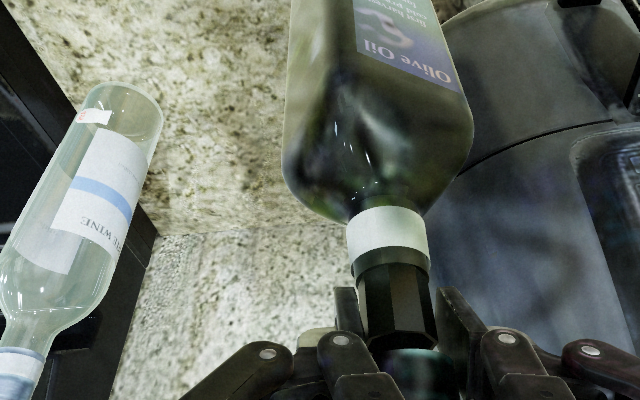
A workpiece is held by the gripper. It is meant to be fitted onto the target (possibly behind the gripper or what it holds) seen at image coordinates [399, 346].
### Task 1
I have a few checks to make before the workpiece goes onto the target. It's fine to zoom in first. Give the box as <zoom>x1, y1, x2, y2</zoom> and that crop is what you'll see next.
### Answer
<zoom>290, 240, 450, 400</zoom>
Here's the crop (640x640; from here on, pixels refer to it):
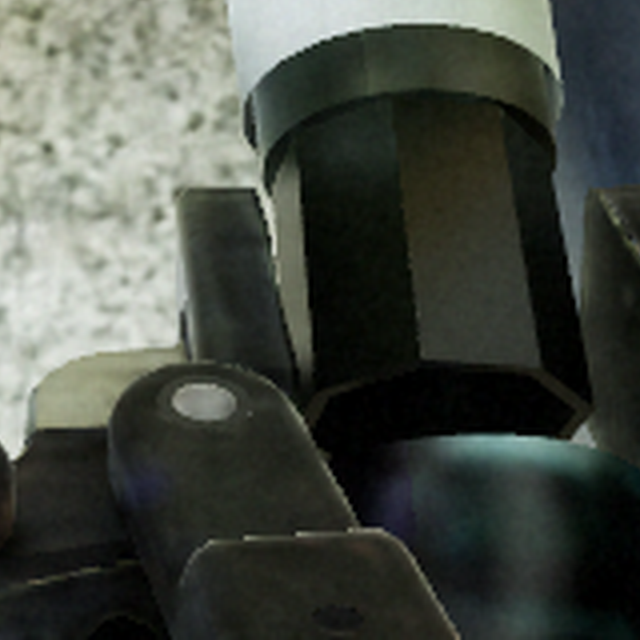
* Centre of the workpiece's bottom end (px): x=455, y=509
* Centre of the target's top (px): x=439, y=426
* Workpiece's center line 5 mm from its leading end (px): x=463, y=574
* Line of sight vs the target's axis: 67°
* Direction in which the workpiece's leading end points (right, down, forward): [0.00, -0.77, 0.64]
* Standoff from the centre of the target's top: 9 mm
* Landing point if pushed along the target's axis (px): x=441, y=397
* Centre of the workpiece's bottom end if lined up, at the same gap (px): x=452, y=536
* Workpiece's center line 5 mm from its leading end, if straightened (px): x=463, y=573

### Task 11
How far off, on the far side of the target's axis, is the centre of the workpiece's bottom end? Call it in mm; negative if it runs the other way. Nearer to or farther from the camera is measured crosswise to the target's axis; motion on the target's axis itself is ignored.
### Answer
-6

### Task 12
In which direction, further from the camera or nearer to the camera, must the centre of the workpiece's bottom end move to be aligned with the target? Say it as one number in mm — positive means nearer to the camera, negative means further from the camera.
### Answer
-6

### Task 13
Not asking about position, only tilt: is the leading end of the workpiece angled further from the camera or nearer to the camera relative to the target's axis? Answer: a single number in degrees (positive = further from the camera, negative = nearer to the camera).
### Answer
-1

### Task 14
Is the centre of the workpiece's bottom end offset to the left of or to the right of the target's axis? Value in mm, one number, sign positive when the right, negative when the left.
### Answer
0
